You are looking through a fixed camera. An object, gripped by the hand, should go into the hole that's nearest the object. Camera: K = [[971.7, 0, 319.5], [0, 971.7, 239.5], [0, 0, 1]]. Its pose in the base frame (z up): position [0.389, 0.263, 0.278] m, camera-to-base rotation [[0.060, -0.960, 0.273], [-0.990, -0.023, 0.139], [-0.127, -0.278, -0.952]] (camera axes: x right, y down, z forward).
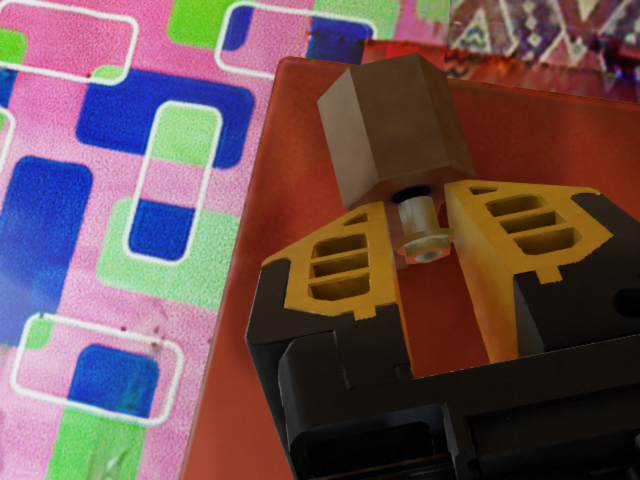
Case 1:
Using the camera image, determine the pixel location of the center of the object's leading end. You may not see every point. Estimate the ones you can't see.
(414, 202)
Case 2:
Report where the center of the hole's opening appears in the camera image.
(410, 194)
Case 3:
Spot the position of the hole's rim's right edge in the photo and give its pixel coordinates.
(432, 188)
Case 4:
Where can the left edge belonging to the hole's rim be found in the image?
(389, 200)
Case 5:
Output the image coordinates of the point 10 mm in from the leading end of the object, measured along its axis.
(425, 243)
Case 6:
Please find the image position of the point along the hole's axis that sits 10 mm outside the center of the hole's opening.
(422, 234)
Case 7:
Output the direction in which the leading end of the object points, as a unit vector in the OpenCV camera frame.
[-0.21, -0.93, 0.30]
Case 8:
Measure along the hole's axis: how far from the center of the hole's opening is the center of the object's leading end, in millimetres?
3.0 mm
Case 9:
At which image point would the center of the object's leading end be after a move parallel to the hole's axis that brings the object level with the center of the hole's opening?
(411, 190)
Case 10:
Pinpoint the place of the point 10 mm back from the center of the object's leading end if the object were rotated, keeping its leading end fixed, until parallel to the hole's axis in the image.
(426, 243)
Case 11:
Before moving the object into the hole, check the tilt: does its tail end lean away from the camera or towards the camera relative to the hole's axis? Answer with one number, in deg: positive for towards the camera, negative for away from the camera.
-0.3
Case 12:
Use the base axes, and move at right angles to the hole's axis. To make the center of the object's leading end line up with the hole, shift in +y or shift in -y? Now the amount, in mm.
0.2 mm +y
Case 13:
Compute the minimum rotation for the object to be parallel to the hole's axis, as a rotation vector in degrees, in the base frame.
[0, 0, 1]
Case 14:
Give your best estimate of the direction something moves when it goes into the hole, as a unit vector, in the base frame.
[0.96, 0.28, 0.00]
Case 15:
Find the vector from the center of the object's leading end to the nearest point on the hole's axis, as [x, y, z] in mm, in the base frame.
[-0.1, 0.2, -2.7]
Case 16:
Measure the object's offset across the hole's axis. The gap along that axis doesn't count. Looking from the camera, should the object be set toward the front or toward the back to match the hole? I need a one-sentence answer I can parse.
It should be set toward the back.
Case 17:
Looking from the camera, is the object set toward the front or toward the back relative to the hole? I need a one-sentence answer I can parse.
It is set toward the front.
